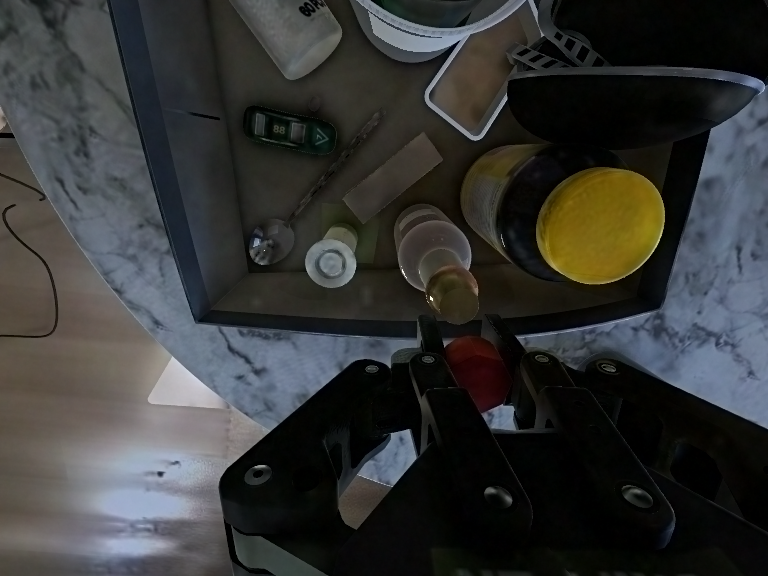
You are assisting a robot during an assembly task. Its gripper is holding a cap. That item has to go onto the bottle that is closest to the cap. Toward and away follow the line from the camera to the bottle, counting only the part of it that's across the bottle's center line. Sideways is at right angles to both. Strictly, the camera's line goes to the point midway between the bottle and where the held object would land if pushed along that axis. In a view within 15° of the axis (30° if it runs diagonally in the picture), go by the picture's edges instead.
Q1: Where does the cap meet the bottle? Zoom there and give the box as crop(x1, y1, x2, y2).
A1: crop(350, 270, 530, 450)
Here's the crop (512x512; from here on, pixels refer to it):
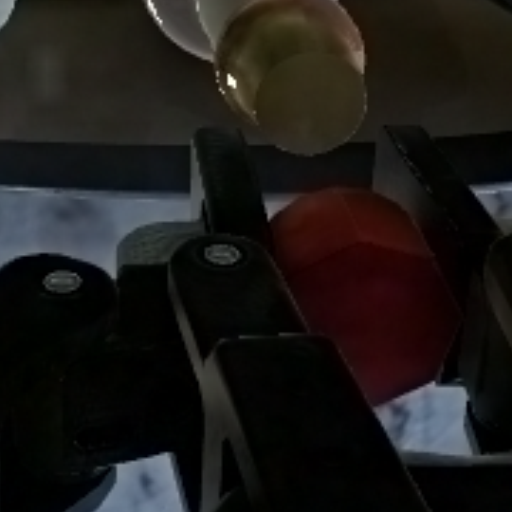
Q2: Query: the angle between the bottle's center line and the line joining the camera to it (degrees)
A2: 25°
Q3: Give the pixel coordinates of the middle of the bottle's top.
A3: (310, 103)
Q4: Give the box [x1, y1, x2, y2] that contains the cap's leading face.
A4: [250, 187, 425, 342]
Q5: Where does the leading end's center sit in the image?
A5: (338, 266)
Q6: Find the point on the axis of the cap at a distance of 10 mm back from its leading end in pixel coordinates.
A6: (355, 307)
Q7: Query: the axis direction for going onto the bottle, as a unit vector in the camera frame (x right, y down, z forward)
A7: [-0.01, -0.34, 0.94]
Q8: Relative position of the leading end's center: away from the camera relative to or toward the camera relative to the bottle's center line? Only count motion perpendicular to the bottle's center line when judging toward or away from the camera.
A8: Away
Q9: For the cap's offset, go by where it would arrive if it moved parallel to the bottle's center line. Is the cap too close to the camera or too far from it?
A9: Too far
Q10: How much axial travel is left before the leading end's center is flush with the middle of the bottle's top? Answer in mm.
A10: 34 mm
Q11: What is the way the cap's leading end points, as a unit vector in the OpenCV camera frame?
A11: [-0.01, -0.32, 0.95]
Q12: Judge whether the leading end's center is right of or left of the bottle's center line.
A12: Left
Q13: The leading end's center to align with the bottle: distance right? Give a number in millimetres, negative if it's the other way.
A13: 6
